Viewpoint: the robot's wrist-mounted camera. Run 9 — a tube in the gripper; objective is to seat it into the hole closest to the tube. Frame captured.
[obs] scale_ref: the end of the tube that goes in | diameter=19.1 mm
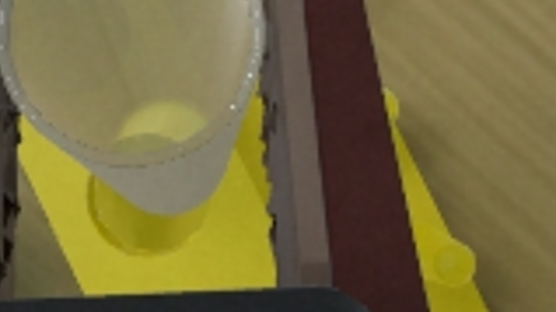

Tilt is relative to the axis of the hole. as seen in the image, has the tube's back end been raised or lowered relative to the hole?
it's been raised.

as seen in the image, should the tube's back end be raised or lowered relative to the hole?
it should be lowered.

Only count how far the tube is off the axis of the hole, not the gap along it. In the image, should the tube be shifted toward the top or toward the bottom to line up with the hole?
Toward the bottom

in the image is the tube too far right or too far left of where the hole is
too far right

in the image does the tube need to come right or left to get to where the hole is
left

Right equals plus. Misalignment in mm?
4 mm
